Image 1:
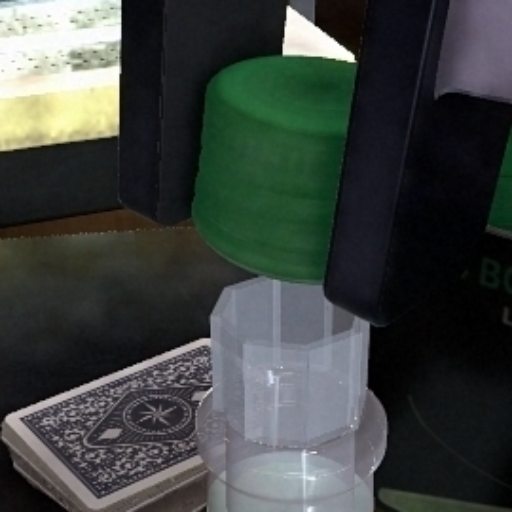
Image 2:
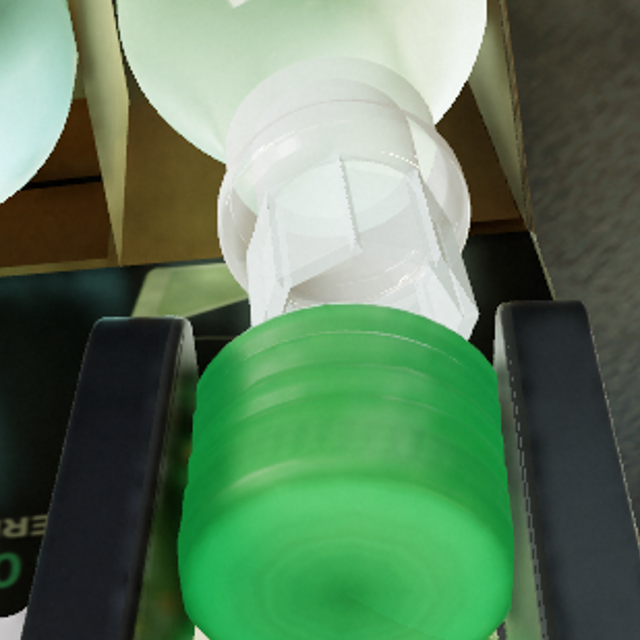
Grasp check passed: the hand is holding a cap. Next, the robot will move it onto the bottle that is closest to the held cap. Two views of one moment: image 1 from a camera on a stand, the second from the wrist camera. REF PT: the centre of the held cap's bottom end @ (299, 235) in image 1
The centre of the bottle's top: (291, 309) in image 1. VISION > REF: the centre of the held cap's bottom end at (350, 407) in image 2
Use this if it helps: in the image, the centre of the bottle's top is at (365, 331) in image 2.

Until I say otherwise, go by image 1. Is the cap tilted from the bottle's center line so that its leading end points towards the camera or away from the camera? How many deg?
away, 2.1°

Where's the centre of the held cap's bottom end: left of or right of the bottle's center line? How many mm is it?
right, 1 mm

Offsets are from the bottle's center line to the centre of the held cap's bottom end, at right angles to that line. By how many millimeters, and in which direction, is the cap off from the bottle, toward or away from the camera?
3 mm toward the camera

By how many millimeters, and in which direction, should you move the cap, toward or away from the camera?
3 mm away from the camera
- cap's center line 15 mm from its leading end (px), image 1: (317, 116)
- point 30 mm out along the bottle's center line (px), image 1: (293, 77)
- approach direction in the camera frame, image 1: [0.05, 0.87, 0.49]
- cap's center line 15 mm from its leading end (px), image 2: (348, 557)
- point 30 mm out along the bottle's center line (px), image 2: (416, 598)
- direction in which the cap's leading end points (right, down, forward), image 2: [-0.02, -0.59, 0.81]
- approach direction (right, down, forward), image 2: [-0.14, -0.55, 0.83]
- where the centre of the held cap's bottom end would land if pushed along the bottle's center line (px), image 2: (335, 315)
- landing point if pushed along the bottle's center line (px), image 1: (298, 322)
